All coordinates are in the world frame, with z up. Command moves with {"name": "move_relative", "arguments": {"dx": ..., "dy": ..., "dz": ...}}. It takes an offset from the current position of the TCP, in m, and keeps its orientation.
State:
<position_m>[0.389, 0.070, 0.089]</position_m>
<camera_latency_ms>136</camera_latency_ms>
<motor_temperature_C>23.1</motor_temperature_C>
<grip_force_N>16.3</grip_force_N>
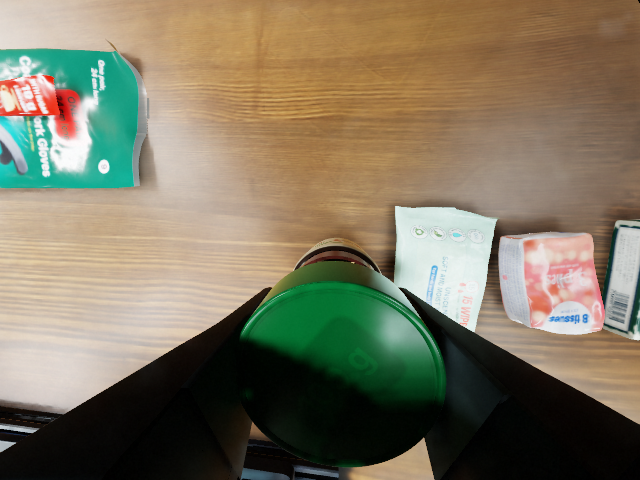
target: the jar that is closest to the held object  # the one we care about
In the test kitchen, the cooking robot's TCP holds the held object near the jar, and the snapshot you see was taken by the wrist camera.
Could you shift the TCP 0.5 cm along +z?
{"name": "move_relative", "arguments": {"dx": 0.000, "dy": 0.000, "dz": 0.005}}
